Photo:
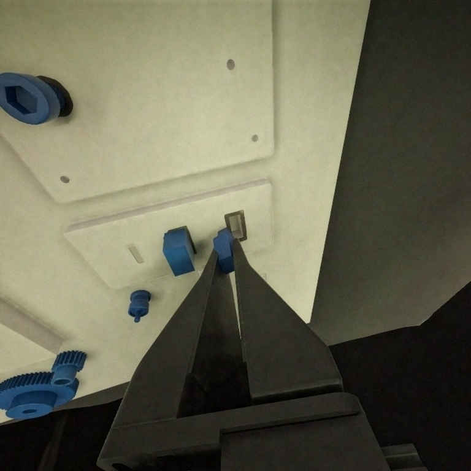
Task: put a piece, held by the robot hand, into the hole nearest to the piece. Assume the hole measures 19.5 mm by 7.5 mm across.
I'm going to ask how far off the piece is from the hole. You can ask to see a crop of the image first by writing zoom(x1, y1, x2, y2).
zoom(170, 210, 270, 310)
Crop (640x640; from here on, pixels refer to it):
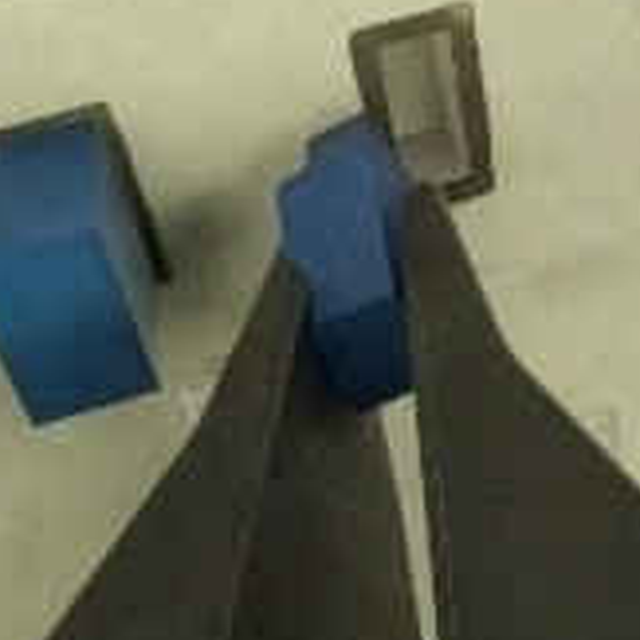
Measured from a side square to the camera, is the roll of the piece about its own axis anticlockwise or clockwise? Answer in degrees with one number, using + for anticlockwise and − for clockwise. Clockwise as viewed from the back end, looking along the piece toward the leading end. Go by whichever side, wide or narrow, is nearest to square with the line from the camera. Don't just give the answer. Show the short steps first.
Across its leading end, its midline runs from [356, 209] to [413, 181]
Square to the camera, that would run from [352, 193] to [418, 197]
So it's rolled about 33° anticlockwise
=> 33
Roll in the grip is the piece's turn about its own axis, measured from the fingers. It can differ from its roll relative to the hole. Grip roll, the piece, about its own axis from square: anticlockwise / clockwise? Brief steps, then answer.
Across its leading end, its midline runs from [356, 209] to [413, 181]
Square in the fingers, that would run from [353, 204] to [416, 186]
So it's rolled about 11° anticlockwise
=> anticlockwise
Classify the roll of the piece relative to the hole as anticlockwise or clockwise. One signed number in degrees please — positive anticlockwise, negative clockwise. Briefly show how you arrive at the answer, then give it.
Across its leading end, its midline runs from [356, 209] to [413, 181]
Matched to the hole, that would run from [352, 200] to [417, 191]
So it's rolled about 20° anticlockwise
=> 20
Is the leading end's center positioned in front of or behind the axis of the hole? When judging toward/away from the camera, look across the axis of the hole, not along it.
behind
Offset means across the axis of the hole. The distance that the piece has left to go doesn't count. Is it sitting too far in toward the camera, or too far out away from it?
Too far out away from it
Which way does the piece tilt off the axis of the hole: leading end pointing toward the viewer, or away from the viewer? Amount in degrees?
12° away
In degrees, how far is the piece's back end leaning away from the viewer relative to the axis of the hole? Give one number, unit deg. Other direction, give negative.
-12
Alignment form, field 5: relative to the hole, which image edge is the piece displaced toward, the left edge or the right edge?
Left edge
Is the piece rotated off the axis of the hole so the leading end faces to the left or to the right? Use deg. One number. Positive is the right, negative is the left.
11
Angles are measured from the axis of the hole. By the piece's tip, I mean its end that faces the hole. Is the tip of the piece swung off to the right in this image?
Yes.
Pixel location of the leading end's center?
[385, 195]
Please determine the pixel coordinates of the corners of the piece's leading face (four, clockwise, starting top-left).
[307, 138], [366, 108], [458, 250], [402, 276]
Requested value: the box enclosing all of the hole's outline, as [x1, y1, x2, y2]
[376, 27, 473, 199]
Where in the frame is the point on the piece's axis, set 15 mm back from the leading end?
[379, 281]
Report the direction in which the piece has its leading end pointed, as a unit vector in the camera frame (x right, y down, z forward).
[0.01, -0.49, 0.87]
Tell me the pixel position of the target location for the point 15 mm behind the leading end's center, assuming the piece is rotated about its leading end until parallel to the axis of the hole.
[421, 296]
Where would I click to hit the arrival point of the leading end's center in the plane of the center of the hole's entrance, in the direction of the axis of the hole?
[373, 164]
